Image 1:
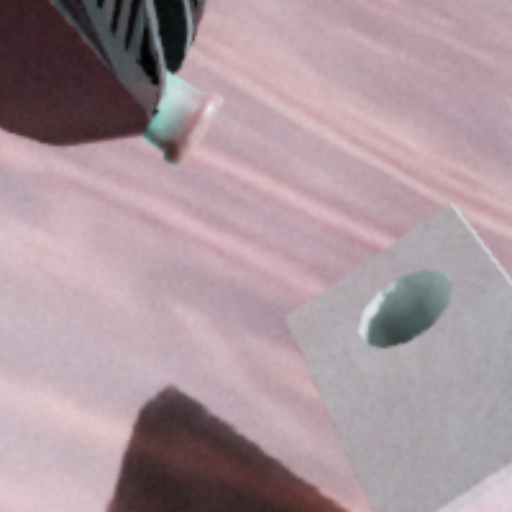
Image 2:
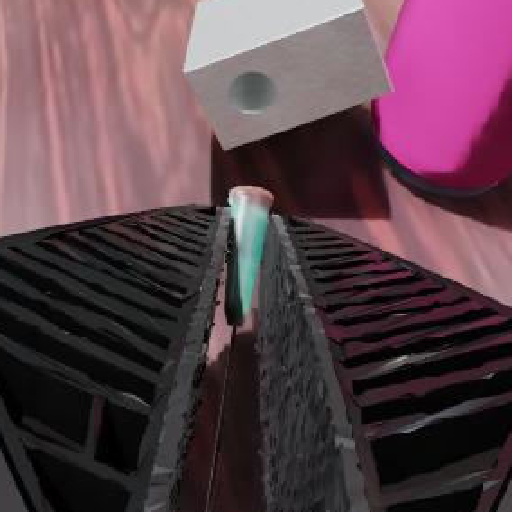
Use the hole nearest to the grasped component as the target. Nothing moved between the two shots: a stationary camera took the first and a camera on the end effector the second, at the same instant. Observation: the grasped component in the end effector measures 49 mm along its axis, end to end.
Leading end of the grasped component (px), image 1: (199, 133)
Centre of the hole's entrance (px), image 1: (404, 308)
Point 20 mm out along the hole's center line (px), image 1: (275, 137)
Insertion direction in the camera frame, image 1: [0.59, 0.74, 0.32]
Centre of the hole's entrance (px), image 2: (252, 93)
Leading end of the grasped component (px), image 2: (251, 196)
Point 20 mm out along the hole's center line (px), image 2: (253, 156)
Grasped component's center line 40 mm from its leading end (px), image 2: (218, 454)
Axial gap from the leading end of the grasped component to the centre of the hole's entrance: 23 mm
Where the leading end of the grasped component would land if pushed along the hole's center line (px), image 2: (250, 118)
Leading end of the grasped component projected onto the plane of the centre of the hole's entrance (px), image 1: (350, 327)
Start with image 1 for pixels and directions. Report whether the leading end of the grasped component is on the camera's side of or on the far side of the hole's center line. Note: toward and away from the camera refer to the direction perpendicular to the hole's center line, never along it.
Far side
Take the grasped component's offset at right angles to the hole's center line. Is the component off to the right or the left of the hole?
It's off to the left.
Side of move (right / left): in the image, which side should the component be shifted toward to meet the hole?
Right
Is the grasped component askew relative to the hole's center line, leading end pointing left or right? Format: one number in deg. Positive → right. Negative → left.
19
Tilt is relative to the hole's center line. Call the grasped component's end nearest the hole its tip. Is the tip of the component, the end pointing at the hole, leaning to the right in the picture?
Yes
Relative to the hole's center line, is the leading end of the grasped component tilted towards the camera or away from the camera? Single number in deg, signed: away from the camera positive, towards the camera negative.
-18
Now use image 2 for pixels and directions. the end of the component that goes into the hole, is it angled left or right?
right
